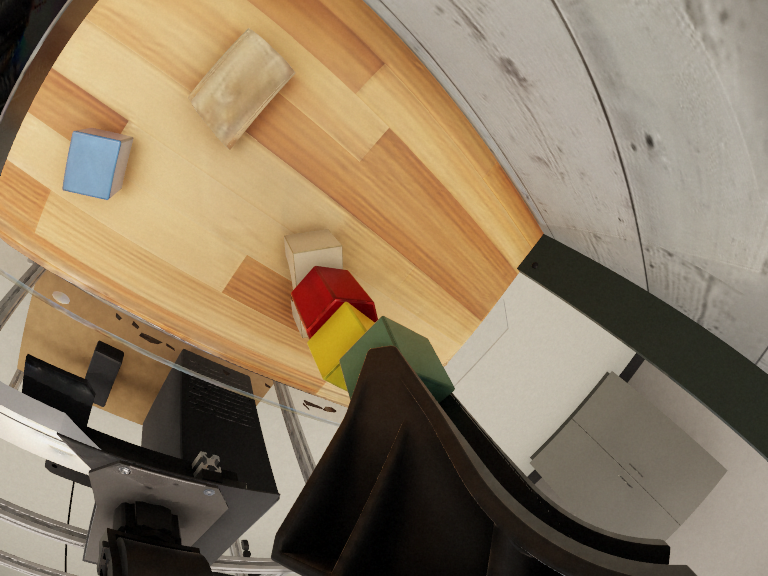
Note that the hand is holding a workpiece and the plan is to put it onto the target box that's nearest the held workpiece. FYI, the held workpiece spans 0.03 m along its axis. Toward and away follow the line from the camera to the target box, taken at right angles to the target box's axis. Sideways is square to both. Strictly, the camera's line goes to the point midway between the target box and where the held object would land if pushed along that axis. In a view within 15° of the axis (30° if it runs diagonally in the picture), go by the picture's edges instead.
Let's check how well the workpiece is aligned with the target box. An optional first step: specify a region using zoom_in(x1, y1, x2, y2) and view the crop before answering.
zoom_in(260, 230, 480, 450)
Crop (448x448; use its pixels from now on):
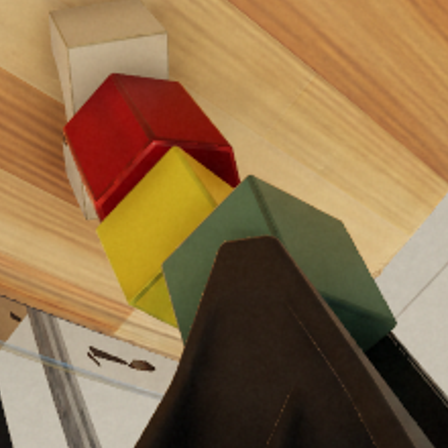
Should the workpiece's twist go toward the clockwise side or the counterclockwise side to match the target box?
clockwise
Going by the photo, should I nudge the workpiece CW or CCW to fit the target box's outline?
Nudge it 9° CW.
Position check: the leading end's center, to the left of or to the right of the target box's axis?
right
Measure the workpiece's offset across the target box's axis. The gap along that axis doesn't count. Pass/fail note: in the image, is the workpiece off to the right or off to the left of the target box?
Off to the right
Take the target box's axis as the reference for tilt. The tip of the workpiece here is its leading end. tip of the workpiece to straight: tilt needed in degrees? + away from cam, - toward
+3°
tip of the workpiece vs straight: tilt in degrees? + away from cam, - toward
-3°
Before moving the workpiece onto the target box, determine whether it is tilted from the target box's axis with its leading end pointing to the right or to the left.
right
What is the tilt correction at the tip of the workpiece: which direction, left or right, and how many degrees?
Left, 10°
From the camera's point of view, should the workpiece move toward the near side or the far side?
Toward the far side.
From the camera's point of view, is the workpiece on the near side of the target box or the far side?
The near side.
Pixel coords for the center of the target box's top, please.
(215, 285)
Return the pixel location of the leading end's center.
(252, 241)
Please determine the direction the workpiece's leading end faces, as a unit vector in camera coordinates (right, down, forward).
[-0.29, -0.58, 0.76]
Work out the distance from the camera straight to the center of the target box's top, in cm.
16.2 cm
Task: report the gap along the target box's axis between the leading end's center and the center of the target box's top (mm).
4.5 mm
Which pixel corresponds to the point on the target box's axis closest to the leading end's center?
(223, 298)
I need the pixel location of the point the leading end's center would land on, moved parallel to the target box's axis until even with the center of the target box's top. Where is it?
(244, 229)
